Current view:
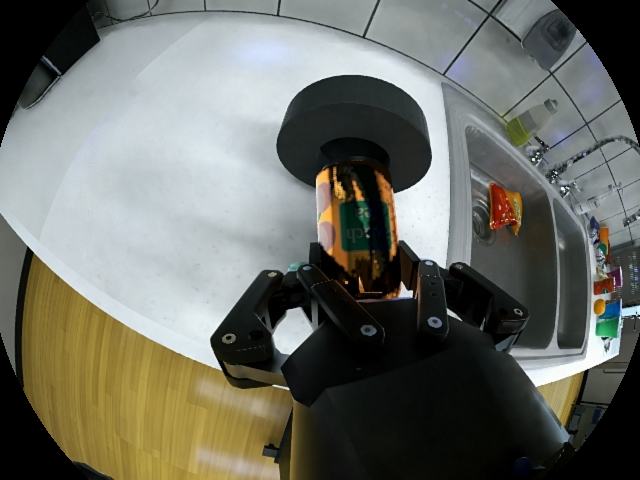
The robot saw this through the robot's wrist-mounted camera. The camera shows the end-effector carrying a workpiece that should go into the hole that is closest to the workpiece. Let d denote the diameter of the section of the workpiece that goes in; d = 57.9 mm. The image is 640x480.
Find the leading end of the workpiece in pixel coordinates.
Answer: [352, 170]
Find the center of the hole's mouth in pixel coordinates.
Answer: [353, 162]
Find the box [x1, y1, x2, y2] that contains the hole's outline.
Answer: [316, 137, 390, 181]
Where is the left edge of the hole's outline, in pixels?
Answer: [316, 158]
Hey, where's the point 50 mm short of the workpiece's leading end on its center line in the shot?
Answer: [357, 233]
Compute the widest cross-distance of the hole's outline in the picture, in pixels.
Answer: 74 px
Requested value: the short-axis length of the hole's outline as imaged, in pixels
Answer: 44 px
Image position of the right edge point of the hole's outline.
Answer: [389, 166]
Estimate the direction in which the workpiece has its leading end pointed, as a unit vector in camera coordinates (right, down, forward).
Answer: [-0.04, -0.99, 0.16]
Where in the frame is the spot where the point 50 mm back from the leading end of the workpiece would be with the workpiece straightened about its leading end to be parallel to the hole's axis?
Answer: [346, 230]
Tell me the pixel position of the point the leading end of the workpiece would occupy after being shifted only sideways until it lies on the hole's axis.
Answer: [352, 168]
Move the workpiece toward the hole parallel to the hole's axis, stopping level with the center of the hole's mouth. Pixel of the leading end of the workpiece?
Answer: [353, 164]
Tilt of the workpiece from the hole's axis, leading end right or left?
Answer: left
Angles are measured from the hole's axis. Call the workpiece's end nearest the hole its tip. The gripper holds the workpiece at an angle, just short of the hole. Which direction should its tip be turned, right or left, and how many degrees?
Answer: Right, 9 degrees
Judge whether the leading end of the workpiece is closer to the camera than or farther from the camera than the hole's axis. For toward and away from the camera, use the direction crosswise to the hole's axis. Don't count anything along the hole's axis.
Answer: farther
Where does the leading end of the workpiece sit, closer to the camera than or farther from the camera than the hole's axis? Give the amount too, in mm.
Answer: farther, 2.7 mm
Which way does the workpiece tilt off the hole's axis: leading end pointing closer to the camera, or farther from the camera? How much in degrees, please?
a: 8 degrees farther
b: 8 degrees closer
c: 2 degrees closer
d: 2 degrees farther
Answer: b
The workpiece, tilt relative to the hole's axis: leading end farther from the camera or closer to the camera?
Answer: closer
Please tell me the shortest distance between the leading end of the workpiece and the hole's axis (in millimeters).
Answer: 2.7 mm
